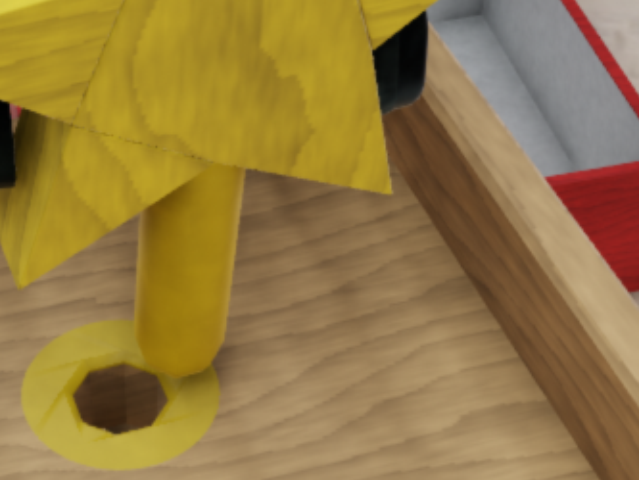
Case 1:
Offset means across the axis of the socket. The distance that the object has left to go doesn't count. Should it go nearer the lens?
Yes

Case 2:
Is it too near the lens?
No

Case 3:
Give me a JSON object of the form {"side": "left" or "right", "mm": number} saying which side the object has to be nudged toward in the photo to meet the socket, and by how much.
{"side": "left", "mm": 7.1}

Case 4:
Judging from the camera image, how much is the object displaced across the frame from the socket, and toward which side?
7.1 mm toward the right

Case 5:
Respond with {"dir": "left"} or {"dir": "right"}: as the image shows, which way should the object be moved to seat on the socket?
{"dir": "left"}

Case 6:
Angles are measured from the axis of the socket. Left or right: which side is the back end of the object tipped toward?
Right

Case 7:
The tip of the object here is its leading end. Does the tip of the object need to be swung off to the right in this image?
Yes.

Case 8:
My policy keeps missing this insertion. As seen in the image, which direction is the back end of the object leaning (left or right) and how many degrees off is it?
Right, 3 degrees

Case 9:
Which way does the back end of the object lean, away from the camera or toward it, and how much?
Toward the camera, 8 degrees.
